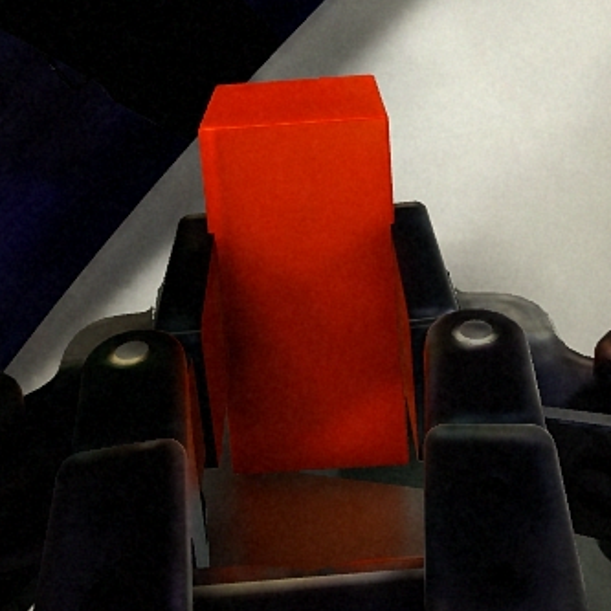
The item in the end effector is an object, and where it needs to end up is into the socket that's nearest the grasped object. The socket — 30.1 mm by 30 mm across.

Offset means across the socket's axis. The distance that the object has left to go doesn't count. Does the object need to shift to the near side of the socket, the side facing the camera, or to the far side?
near

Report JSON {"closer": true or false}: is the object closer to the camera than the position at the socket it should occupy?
{"closer": false}

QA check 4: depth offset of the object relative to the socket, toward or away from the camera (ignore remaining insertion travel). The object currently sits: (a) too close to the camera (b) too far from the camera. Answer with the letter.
b

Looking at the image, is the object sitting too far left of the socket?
Yes

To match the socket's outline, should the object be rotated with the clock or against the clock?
with

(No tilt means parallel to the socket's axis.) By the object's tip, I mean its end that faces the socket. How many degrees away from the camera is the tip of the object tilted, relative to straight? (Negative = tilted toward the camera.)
2.8°

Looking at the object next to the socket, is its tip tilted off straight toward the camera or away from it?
Its tip is tilted off away from the camera.
